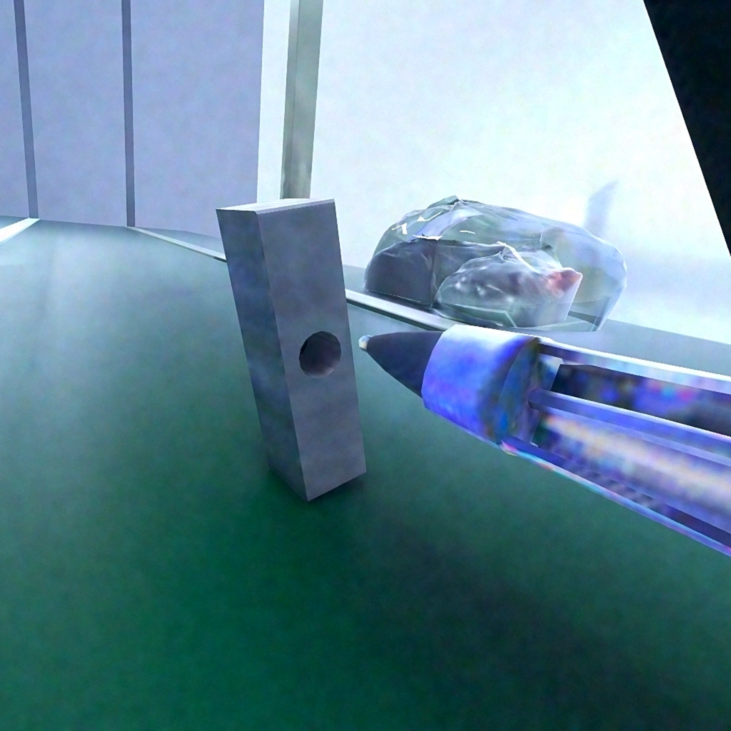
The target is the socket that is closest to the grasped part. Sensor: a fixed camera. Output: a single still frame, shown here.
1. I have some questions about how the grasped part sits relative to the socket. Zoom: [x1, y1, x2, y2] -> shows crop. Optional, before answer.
[210, 170, 490, 450]
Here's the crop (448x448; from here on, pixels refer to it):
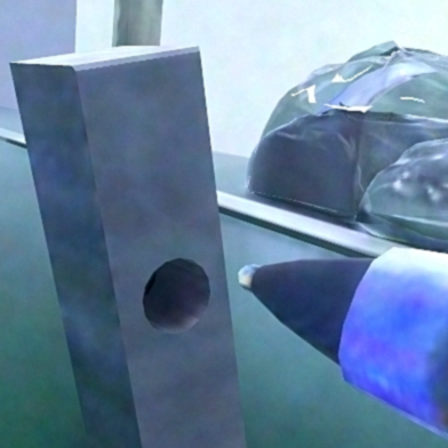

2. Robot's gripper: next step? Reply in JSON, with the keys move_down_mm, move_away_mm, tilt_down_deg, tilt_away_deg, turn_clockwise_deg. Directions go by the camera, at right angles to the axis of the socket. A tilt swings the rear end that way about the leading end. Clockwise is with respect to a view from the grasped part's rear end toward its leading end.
{"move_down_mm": 7.9, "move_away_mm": 3.6, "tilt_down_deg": 2, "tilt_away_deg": -1, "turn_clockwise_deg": 0}
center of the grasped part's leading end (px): [243, 275]
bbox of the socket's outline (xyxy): [142, 258, 210, 334]
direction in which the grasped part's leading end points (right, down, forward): [-0.61, -0.23, 0.76]
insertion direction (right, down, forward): [-0.59, -0.26, 0.77]
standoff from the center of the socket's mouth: 20 mm
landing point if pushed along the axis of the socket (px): [179, 250]
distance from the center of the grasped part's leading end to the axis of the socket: 9 mm
